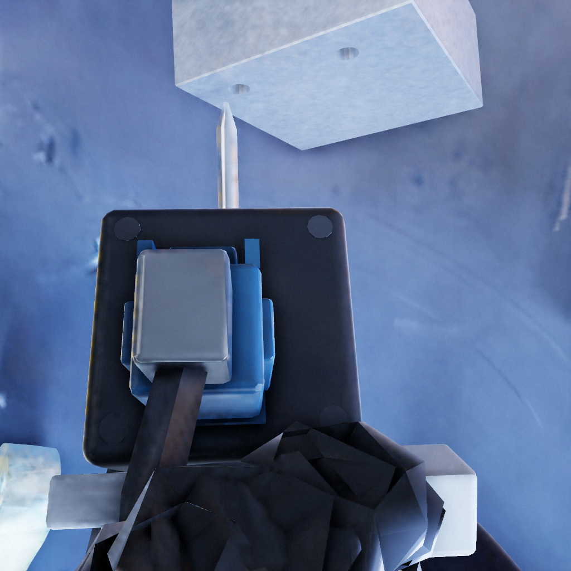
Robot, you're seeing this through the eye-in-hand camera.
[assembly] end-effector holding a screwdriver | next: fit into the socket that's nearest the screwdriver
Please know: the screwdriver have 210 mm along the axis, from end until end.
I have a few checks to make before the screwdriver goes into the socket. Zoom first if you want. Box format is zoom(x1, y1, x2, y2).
zoom(150, 50, 290, 190)
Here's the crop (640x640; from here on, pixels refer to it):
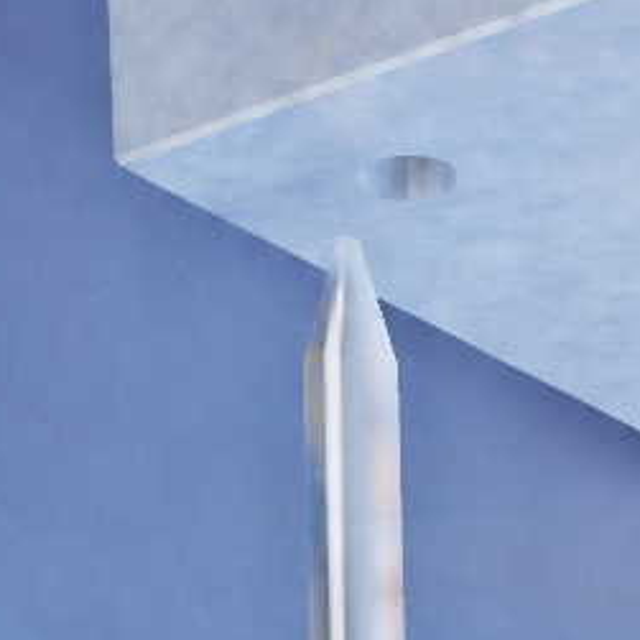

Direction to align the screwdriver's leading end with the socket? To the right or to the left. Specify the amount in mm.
4.1 mm right

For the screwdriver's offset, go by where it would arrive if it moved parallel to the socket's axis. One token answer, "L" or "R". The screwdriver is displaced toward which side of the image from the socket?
L

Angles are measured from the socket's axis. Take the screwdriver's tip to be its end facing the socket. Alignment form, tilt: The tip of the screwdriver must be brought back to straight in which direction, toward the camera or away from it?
The tip must be brought back 2° away from the camera.

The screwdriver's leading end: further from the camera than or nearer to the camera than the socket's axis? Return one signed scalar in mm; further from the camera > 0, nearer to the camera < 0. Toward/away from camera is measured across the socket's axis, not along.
-3.4

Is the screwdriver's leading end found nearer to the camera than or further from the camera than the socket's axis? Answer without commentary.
nearer

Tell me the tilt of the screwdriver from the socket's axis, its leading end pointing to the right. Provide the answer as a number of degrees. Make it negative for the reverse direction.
1

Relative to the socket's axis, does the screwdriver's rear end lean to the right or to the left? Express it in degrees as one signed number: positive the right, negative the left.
-1
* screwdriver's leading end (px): (347, 240)
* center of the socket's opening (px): (407, 178)
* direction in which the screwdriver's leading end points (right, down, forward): [-0.02, -1.00, 0.04]
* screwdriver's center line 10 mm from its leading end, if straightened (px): (354, 392)
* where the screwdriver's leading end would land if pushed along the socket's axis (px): (343, 156)
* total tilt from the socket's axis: 3 degrees
